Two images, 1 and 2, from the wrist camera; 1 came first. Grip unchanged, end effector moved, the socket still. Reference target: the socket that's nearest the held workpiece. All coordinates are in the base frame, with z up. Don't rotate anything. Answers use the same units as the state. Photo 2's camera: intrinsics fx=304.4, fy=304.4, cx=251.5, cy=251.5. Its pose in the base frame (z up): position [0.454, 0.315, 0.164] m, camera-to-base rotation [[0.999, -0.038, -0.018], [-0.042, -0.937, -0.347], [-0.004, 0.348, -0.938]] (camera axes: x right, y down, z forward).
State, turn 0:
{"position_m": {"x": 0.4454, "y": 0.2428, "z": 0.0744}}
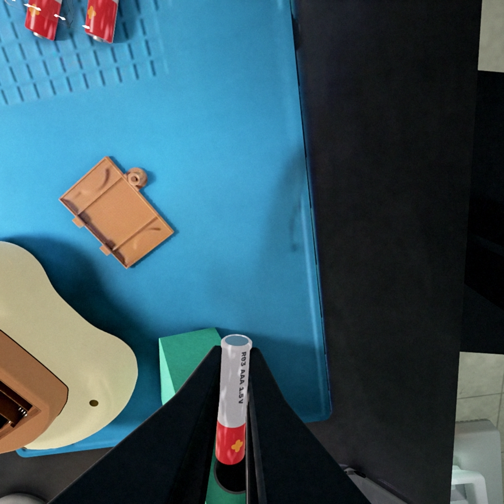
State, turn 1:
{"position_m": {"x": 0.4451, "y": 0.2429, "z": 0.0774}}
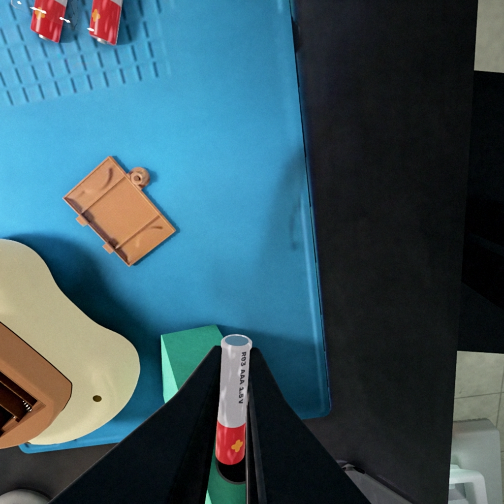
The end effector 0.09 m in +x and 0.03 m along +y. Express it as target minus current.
{"x": 0.0900, "y": 0.0300, "z": 0.0000}
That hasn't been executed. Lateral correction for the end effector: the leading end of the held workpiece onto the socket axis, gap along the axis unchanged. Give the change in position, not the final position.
{"x": 0.0031, "y": -0.0004, "z": -0.0001}
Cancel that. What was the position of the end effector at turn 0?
{"x": 0.4454, "y": 0.2428, "z": 0.0744}
